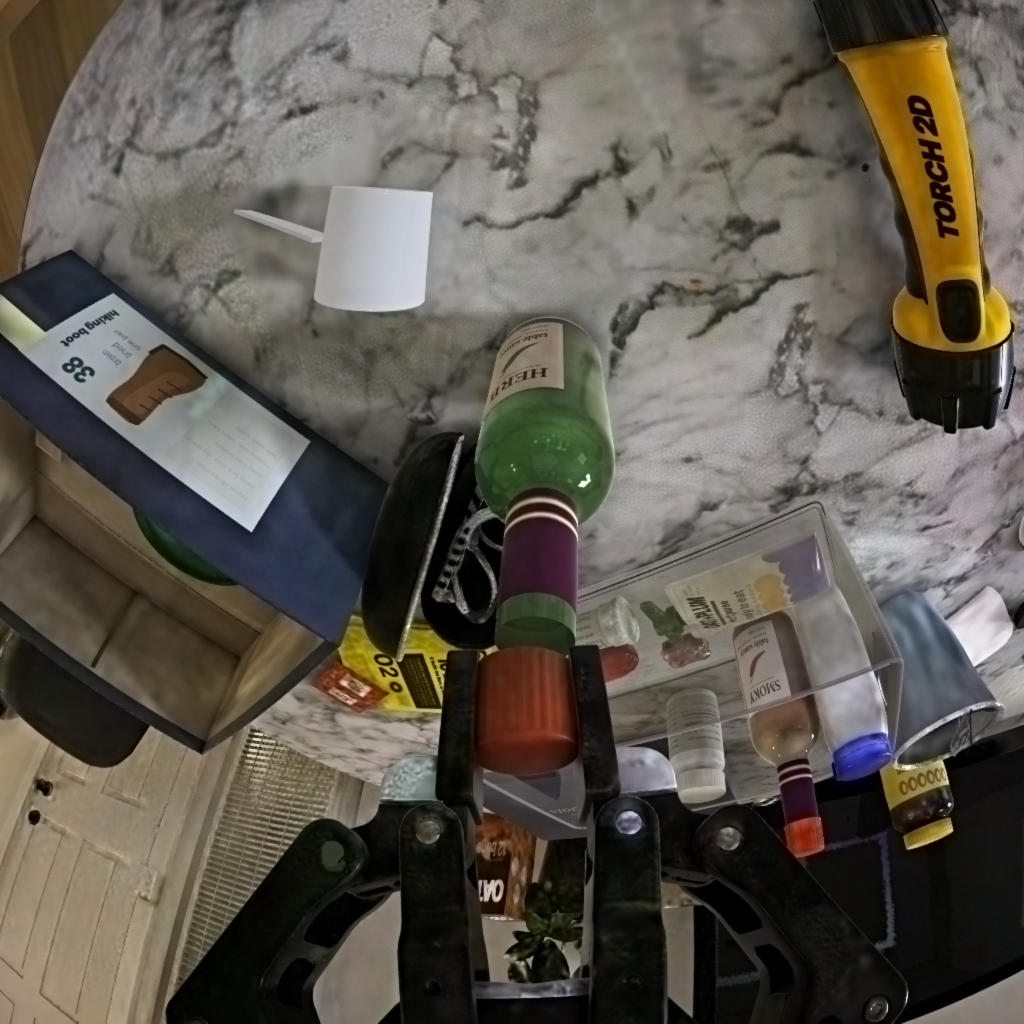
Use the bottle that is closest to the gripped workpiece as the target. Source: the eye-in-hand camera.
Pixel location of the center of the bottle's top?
(534, 641)
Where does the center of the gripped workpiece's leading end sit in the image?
(523, 674)
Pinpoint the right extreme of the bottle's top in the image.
(575, 644)
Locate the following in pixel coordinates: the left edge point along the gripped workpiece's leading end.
(472, 674)
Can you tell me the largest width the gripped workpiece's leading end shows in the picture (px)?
101
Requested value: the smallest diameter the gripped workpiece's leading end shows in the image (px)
53
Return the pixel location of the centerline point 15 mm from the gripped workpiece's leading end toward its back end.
(525, 730)
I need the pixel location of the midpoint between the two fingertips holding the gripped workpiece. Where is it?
(523, 671)
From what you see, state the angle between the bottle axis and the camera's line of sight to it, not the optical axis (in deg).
55
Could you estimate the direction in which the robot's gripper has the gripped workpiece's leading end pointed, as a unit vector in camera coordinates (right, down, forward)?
[-0.01, -0.65, 0.76]
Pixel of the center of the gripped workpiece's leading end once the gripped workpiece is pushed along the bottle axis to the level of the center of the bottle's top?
(526, 637)
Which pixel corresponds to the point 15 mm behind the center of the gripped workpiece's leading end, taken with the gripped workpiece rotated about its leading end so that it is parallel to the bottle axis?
(518, 730)
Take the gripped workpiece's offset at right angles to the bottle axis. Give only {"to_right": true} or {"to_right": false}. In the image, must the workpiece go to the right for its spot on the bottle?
{"to_right": true}
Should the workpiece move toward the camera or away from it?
away
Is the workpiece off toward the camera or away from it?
toward
